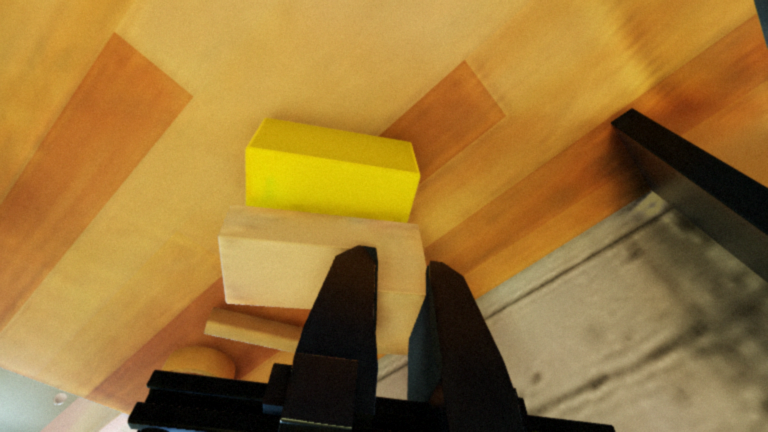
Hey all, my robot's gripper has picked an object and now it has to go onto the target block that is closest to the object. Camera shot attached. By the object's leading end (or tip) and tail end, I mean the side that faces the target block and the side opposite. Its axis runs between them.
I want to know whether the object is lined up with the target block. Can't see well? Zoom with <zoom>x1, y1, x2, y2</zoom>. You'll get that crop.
<zoom>170, 60, 480, 370</zoom>
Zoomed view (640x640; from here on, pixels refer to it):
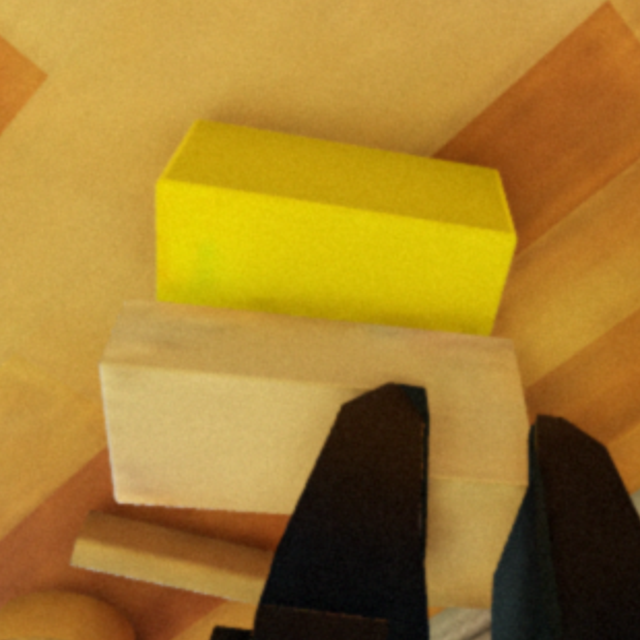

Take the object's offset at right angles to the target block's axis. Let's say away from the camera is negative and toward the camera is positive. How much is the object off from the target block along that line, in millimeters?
-8 mm

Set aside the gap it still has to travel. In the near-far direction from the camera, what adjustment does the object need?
Move it nearer the camera.

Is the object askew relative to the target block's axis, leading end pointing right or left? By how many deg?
1.1 deg left

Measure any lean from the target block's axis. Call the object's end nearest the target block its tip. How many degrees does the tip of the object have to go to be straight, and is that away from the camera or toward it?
4.8°, away from the camera

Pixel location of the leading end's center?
[319, 387]

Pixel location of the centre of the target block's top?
[332, 283]

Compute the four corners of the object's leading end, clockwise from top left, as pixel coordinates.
[126, 295], [513, 337], [475, 460], [137, 433]

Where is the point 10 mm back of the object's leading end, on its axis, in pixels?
[314, 433]

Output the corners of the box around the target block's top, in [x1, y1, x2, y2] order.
[153, 178, 520, 371]

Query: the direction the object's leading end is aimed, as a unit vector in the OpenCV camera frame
[-0.05, -0.63, 0.78]

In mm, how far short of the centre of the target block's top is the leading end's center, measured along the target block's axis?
18 mm

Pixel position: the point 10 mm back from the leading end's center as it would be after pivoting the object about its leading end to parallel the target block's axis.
[313, 429]

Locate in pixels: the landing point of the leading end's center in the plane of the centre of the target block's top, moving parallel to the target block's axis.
[327, 322]

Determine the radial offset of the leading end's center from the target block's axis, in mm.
8
